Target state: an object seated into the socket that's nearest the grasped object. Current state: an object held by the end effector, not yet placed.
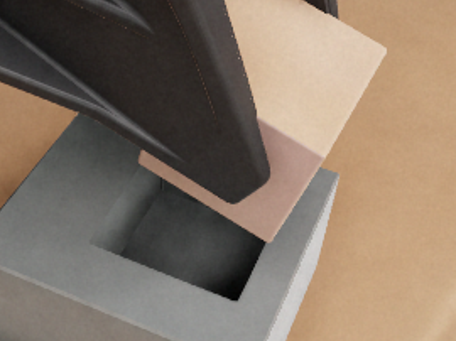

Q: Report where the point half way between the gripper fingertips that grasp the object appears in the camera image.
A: (294, 127)
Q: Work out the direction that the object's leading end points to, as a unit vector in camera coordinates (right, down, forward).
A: [-0.26, 0.53, 0.81]
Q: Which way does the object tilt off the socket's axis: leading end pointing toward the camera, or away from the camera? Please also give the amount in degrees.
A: 7 degrees away
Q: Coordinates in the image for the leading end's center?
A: (237, 152)
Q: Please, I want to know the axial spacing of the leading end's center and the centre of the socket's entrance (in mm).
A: 6.4
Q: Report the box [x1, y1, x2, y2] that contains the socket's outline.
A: [87, 136, 294, 302]
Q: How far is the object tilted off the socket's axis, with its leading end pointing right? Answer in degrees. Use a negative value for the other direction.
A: -12
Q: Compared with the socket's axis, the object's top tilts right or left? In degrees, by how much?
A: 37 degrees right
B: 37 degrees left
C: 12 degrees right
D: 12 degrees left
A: C
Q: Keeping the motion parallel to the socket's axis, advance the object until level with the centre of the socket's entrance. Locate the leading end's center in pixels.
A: (235, 174)
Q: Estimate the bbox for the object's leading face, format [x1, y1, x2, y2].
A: [135, 70, 329, 245]
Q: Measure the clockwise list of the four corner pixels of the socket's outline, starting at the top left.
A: (160, 136), (294, 183), (237, 302), (87, 243)
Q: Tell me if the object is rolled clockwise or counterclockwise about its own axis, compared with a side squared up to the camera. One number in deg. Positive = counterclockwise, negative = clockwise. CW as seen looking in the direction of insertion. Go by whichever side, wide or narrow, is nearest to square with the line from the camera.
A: -7
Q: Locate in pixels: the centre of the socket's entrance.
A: (195, 212)
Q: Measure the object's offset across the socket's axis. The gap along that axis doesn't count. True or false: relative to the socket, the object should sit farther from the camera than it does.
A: False
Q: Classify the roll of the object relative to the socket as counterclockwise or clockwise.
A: clockwise
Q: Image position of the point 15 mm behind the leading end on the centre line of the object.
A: (259, 105)
